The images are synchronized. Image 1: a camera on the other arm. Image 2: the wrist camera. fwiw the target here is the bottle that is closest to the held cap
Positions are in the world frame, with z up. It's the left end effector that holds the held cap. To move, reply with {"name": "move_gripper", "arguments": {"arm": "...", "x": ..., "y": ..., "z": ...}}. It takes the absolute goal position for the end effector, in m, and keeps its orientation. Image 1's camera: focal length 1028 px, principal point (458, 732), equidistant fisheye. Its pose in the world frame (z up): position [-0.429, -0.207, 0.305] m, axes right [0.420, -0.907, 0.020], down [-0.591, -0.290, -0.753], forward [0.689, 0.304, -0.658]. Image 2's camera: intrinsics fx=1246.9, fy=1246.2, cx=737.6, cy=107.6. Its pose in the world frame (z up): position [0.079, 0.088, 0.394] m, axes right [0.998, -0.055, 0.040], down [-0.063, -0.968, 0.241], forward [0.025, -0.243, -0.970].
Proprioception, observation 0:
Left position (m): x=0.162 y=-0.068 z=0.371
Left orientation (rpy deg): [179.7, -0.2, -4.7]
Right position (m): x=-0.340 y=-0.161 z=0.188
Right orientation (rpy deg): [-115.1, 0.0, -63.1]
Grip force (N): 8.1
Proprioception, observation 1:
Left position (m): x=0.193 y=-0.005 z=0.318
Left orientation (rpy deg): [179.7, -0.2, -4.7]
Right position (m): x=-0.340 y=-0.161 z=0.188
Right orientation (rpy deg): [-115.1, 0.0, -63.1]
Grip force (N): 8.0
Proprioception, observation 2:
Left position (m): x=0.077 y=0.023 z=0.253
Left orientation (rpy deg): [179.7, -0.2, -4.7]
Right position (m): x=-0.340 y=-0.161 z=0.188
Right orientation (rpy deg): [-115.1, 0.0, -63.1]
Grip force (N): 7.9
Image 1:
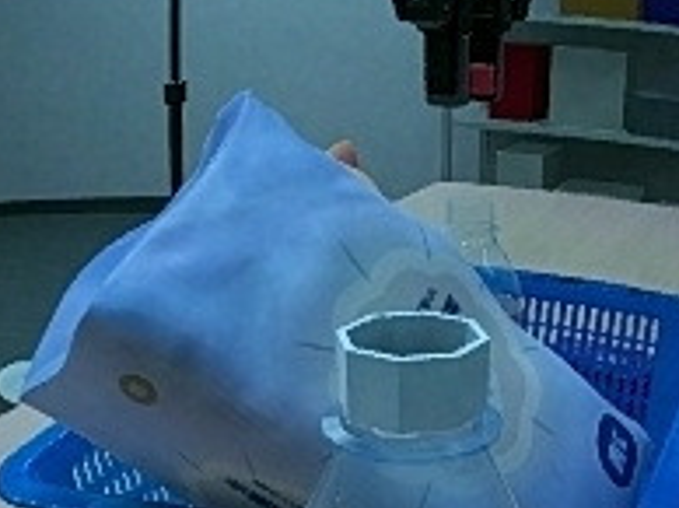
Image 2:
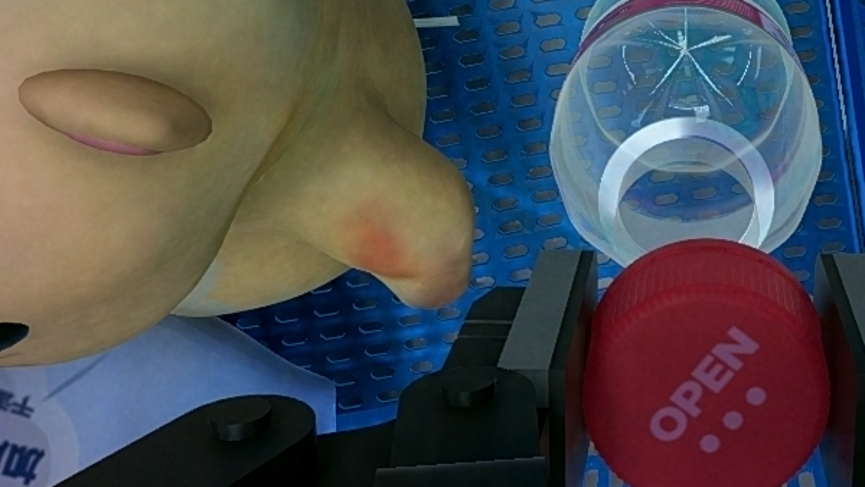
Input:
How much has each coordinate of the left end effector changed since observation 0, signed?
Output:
x=-0.085 y=0.091 z=-0.118
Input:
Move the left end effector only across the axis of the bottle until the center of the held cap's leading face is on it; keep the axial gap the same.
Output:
{"name": "move_gripper", "arguments": {"arm": "left", "x": 0.074, "y": 0.018, "z": 0.253}}
